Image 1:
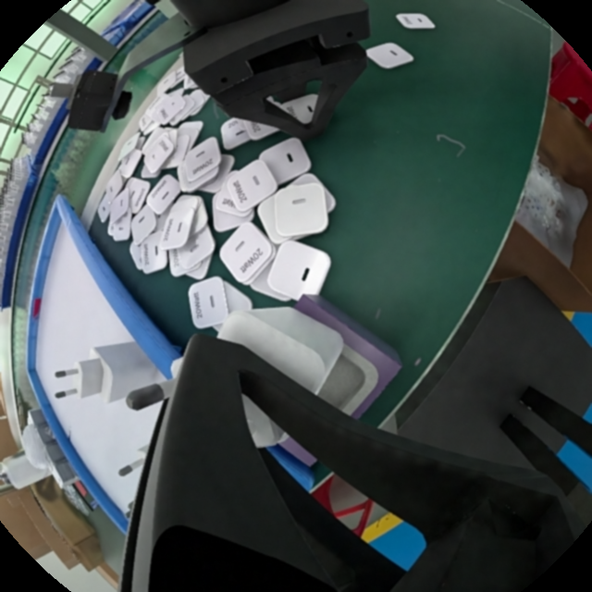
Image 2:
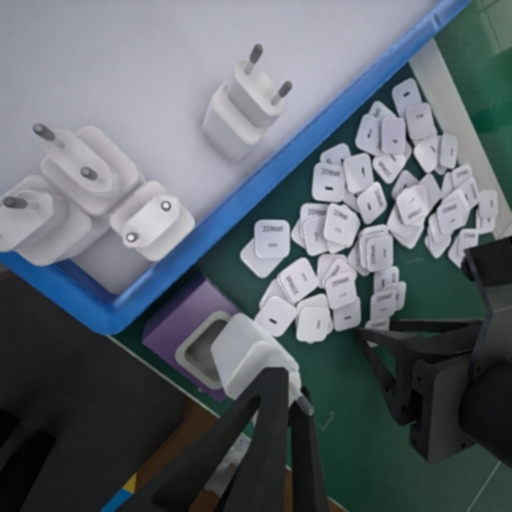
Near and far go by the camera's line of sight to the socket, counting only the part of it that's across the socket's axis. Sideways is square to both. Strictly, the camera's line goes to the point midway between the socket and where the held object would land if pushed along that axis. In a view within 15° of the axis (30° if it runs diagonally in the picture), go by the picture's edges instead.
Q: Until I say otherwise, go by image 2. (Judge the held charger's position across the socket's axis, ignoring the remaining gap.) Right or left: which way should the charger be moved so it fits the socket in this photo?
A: left

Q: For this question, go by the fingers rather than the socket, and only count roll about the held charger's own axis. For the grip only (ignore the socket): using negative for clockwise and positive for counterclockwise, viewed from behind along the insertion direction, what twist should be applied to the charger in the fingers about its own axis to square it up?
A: -7.3°

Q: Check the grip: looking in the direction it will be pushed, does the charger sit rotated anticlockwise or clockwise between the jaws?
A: It sits rotated anticlockwise between the jaws.

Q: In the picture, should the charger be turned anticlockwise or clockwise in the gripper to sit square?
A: clockwise

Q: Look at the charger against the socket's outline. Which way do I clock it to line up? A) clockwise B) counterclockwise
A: A

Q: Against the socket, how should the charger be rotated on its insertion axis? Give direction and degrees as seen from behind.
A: Clockwise 8.4°

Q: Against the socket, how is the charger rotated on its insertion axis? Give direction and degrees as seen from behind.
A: Anticlockwise 8.4°
